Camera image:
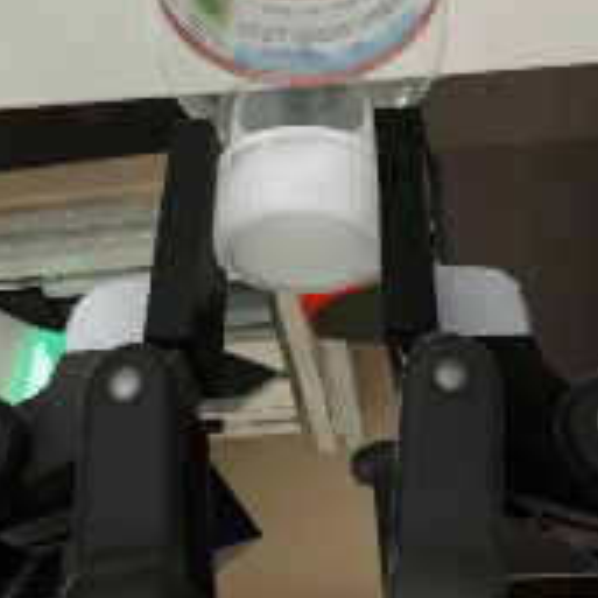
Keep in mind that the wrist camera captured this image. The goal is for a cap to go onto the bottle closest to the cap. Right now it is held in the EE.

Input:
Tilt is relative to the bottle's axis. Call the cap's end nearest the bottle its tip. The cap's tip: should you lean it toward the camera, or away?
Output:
away
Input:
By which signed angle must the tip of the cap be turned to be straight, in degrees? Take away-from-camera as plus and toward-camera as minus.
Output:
+7°
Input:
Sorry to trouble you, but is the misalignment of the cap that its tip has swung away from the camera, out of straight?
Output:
No
